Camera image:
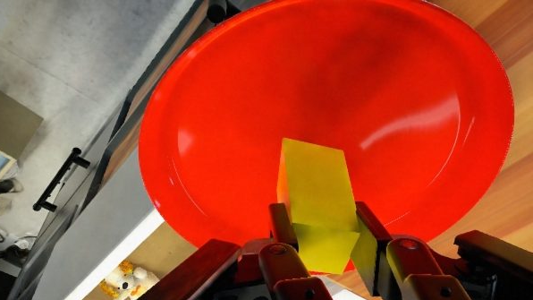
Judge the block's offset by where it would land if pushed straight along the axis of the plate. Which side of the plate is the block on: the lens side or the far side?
the lens side
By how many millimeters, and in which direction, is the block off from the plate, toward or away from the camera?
17 mm toward the camera
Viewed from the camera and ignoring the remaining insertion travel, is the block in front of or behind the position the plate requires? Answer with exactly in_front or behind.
in_front
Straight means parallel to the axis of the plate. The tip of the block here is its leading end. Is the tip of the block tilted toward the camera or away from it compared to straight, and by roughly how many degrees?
Toward the camera, 11°
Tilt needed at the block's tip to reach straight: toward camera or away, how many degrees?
Away, 11°
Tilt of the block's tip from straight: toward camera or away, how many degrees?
Toward, 11°
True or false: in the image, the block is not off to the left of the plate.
False
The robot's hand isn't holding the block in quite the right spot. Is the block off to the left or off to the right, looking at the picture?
It's off to the left.
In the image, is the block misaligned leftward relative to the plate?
Yes
